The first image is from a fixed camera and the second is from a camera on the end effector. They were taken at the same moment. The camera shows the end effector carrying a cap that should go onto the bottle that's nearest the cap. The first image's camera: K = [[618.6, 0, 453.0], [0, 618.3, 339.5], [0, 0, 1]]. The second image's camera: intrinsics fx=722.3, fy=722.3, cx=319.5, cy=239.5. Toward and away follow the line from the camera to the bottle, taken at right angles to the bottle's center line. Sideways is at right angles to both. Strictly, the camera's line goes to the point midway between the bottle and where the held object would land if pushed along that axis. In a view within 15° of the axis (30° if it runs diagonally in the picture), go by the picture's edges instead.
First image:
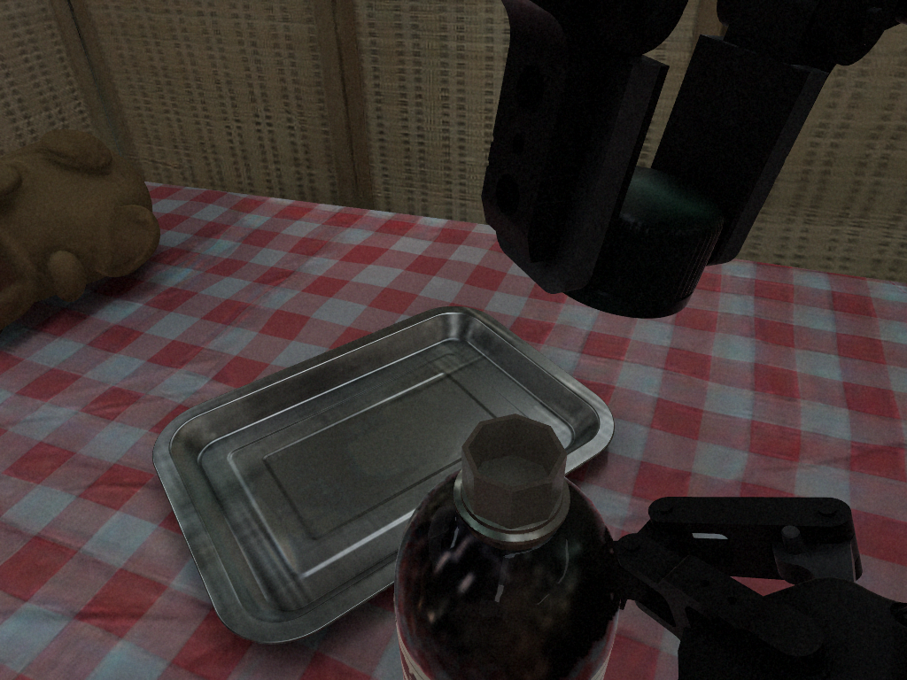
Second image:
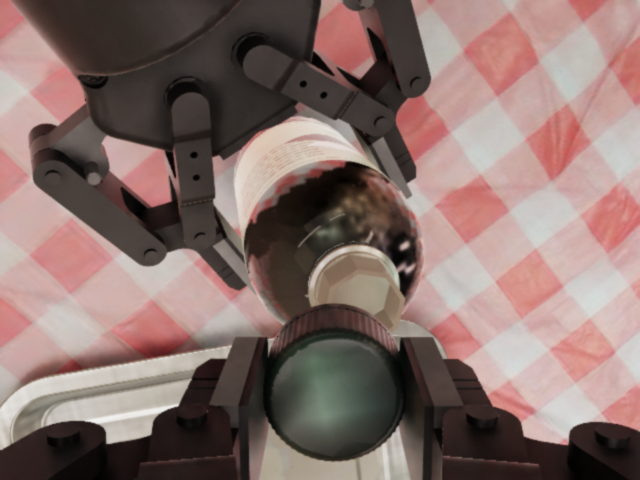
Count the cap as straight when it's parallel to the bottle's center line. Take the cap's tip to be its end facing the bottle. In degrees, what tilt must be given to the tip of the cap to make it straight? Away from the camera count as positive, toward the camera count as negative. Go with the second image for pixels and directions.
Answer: -8°

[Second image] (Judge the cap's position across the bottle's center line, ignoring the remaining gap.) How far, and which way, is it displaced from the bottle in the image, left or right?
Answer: 13 mm left

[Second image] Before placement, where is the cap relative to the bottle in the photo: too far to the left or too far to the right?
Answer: It's too far to the left.

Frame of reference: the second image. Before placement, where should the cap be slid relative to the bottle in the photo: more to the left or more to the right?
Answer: It should be slid more to the right.

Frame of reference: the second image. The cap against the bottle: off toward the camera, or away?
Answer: toward the camera

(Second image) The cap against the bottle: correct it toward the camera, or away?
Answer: away

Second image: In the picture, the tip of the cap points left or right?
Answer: right

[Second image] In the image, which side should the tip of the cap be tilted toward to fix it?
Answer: Left
